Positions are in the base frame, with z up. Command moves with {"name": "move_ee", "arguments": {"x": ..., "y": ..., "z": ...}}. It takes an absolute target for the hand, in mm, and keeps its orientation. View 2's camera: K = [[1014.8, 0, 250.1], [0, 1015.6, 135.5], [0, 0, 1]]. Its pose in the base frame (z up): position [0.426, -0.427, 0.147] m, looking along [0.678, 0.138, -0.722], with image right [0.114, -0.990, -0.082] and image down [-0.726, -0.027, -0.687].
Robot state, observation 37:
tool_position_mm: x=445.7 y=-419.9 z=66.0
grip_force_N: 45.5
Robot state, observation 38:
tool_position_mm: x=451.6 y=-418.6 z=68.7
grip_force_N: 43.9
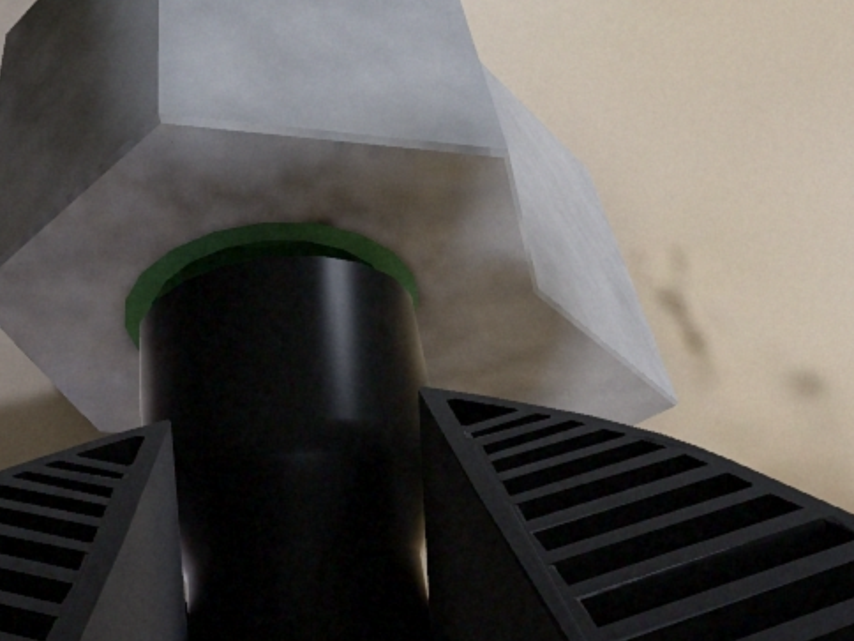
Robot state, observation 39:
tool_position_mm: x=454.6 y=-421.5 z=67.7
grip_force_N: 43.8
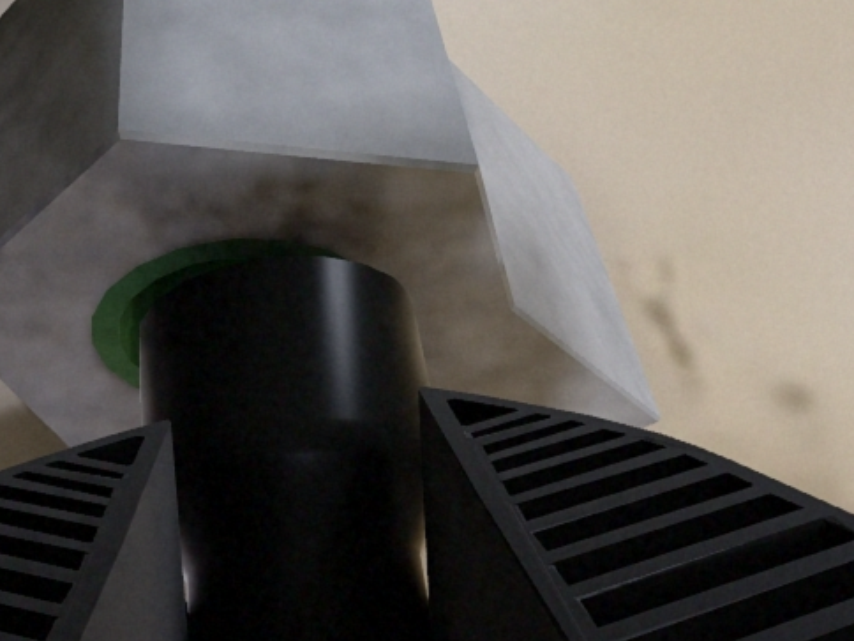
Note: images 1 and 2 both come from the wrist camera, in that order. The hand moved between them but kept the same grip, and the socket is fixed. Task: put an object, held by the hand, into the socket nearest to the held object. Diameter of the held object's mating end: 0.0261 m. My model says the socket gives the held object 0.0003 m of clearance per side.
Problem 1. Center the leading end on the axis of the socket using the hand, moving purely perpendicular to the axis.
{"name": "move_ee", "arguments": {"x": 453.9, "y": -417.5, "z": 55.6}}

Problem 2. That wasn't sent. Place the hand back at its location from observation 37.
{"name": "move_ee", "arguments": {"x": 445.7, "y": -419.9, "z": 66.0}}
